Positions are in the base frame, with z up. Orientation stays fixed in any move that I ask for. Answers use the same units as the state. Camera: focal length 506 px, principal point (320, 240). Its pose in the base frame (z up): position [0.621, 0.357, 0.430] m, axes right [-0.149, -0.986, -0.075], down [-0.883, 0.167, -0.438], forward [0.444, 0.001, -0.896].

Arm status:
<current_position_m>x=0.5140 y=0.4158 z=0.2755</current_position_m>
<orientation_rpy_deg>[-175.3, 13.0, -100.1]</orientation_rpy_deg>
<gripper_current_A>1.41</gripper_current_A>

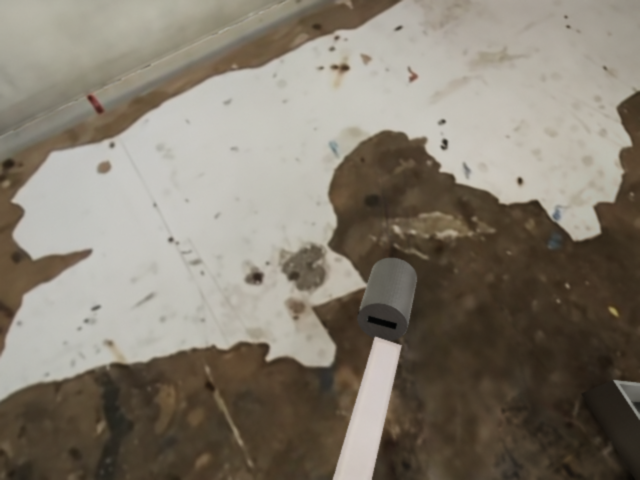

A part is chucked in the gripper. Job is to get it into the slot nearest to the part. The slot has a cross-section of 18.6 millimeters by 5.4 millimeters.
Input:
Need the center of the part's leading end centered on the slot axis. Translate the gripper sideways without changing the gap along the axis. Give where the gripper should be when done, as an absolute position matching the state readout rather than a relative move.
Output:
x=0.5109 y=0.4243 z=0.2641
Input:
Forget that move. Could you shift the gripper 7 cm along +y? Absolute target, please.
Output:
x=0.5140 y=0.4858 z=0.2755
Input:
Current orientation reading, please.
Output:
[-175.3, 13.0, -100.1]
